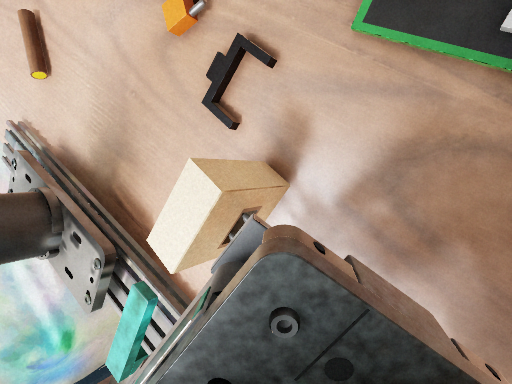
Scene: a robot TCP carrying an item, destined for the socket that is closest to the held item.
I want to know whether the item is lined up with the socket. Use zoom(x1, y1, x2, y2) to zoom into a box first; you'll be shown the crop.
zoom(190, 180, 290, 280)
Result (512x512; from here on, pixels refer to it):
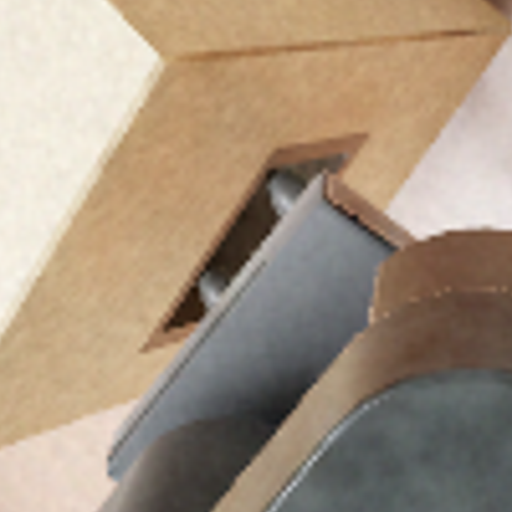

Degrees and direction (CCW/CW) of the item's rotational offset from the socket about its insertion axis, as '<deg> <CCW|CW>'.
6 CW

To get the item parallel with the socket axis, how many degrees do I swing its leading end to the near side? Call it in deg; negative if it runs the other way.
2

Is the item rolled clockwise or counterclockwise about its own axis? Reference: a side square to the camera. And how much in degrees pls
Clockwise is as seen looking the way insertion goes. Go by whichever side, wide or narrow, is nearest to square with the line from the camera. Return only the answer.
Counterclockwise, 26 deg

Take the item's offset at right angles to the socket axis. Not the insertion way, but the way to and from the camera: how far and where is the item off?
9 mm too close to the camera

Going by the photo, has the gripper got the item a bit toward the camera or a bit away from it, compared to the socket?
A bit toward the camera, 9 mm.
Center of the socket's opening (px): (256, 241)
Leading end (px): (243, 228)
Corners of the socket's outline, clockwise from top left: (270, 167), (351, 151), (244, 307), (159, 333)
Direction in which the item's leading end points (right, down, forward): [-0.65, -0.63, 0.43]
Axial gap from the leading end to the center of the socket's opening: 0.001 m
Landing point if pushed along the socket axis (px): (236, 220)
